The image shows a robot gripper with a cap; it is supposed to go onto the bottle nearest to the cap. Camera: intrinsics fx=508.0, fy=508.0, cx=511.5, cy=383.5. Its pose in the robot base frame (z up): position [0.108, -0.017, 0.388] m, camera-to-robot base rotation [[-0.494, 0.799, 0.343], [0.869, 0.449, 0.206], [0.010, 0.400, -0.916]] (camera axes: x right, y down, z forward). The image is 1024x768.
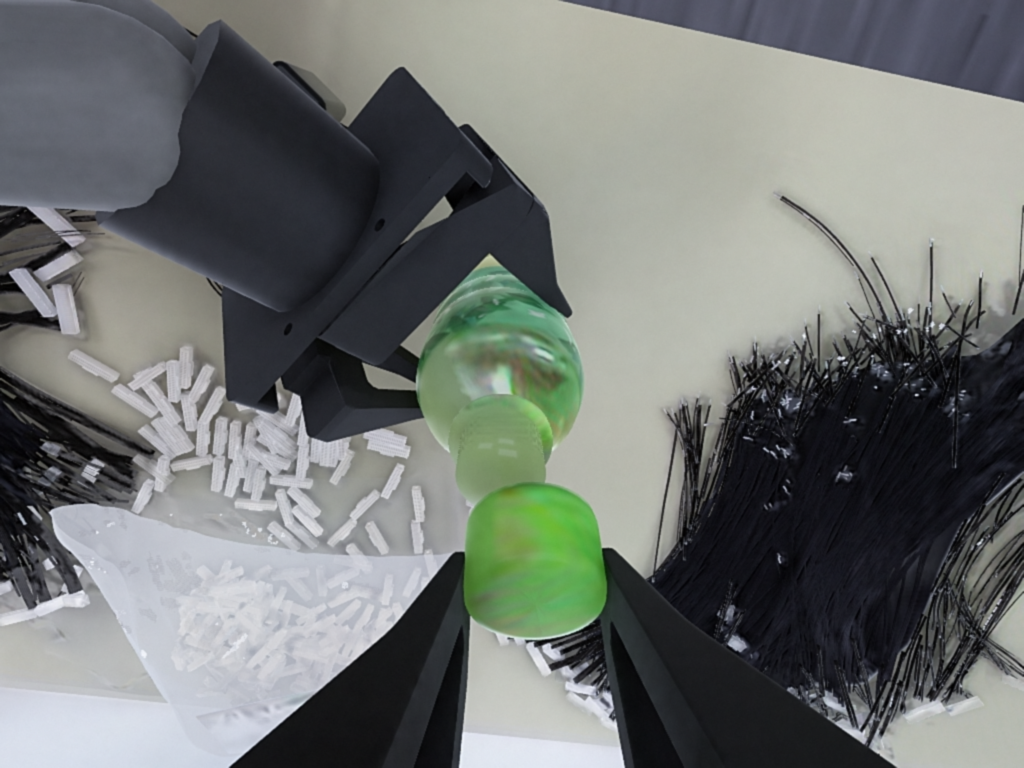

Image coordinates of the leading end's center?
(531, 527)

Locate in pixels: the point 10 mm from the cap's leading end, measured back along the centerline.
(533, 564)

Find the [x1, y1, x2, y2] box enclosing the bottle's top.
[455, 435, 546, 512]

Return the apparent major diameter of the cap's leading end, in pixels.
130

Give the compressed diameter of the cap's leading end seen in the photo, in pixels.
85

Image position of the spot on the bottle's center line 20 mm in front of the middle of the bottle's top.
(499, 524)

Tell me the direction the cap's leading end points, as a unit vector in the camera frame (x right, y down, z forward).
[-0.01, -0.57, 0.82]

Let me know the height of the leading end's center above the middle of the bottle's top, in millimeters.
20

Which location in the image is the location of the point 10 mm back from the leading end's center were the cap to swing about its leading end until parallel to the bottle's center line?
(533, 557)

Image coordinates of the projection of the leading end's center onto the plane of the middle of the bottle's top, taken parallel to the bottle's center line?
(528, 477)

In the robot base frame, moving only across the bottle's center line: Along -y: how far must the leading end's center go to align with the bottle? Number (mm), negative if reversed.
+7

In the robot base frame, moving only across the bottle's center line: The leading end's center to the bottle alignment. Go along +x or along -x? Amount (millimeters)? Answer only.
3 mm +x

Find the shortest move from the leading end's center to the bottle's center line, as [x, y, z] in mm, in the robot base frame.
[3.0, -6.7, 0.0]

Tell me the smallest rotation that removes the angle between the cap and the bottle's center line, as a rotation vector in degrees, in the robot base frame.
[6, -10, 0]

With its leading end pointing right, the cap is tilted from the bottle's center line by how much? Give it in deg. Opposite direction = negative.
+0.4

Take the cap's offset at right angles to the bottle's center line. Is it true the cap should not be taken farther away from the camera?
Yes

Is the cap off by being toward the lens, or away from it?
Away from the lens, 1 mm.

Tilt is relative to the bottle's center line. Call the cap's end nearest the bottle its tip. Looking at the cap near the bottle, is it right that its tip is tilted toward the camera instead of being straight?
Yes

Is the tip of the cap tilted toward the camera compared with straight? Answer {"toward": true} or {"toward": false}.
{"toward": true}

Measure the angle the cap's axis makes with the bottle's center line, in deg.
11.4
